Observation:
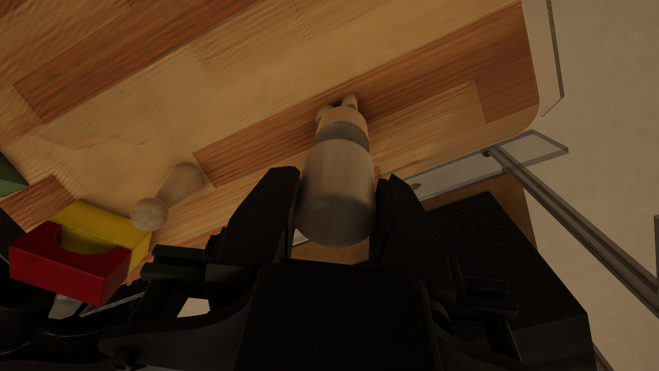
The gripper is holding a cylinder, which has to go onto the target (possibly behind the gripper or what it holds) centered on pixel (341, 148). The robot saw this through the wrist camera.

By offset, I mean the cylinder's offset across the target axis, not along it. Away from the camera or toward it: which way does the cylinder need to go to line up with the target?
away
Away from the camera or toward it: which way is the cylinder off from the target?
toward
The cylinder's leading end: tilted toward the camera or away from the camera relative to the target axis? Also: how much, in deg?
toward, 15.9 deg
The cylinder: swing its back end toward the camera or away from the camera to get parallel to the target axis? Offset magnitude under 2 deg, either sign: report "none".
toward
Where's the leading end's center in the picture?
[338, 166]
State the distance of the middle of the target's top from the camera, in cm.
16.5 cm
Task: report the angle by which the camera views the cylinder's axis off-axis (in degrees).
39.3 deg
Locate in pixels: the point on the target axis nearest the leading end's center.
[338, 173]
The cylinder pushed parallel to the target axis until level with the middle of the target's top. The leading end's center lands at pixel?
[340, 142]
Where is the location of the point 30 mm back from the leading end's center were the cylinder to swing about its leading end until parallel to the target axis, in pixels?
[335, 202]
